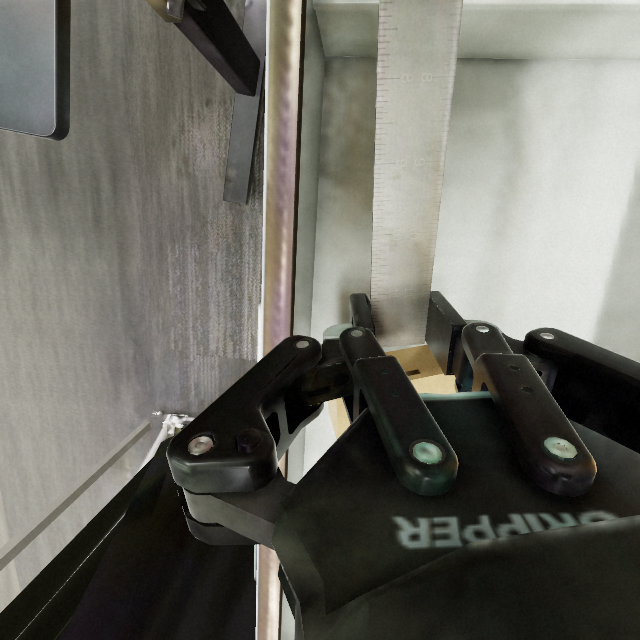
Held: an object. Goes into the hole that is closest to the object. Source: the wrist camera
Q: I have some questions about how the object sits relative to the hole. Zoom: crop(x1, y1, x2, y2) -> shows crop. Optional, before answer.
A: crop(220, 100, 600, 480)
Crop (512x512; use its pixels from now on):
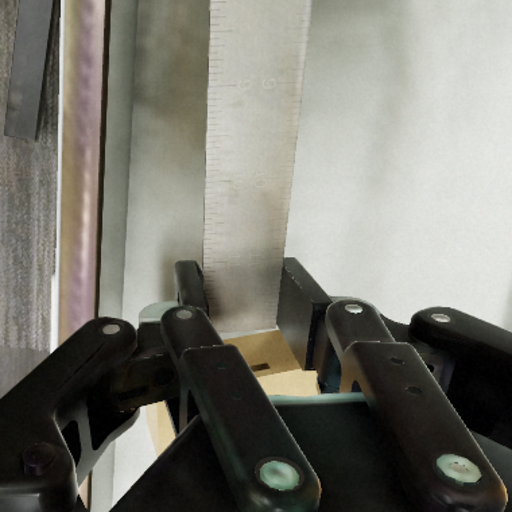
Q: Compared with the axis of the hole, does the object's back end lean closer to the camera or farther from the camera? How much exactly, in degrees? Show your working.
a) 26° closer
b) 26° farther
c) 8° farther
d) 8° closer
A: Leading end at (238, 330)
50 mm back along its center line: (248, 184)
If it were straight, that would be at (249, 192)
The difference has a component of 9.4 px farther from the camera
At about 1.39 px/mm, that's 9.4 / 1.39 = 6.8 mm
Its back end leans asin(6.8 / 50) = 8° that way, so its leading end points closer to the camera
=> c
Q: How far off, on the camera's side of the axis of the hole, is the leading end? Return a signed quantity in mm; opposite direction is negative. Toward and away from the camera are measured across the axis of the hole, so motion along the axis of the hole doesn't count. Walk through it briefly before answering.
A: Leading end at (238, 330), hole at (235, 372)
Gap along the axis ≈ 29.7 mm
Pushed straight in, it lands at (232, 392)
Its miss has a component of 20.1 px closer to the camera
Scale that way ≈ 1.86 px/mm
Offset = 20.1 / 1.86 = 10.8 mm
=> +10.8
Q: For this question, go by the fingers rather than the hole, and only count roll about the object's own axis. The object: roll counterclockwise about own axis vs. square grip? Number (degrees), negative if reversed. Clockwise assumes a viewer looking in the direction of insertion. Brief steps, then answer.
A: Across its leading end, its midline runs from (200, 333) to (275, 327)
Square in the fingers, that would run from (199, 332) to (276, 329)
So it's rolled about 5° counterclockwise
=> +5
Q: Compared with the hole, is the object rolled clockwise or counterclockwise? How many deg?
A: clockwise, 6°
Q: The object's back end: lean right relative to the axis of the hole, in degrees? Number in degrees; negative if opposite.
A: -1
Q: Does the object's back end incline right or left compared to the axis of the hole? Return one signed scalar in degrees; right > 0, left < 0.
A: -1
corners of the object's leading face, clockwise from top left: (200, 333), (274, 327), (275, 328), (200, 334)
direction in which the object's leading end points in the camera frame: [0.04, 0.89, 0.46]
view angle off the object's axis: 59°
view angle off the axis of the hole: 46°
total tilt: 8°
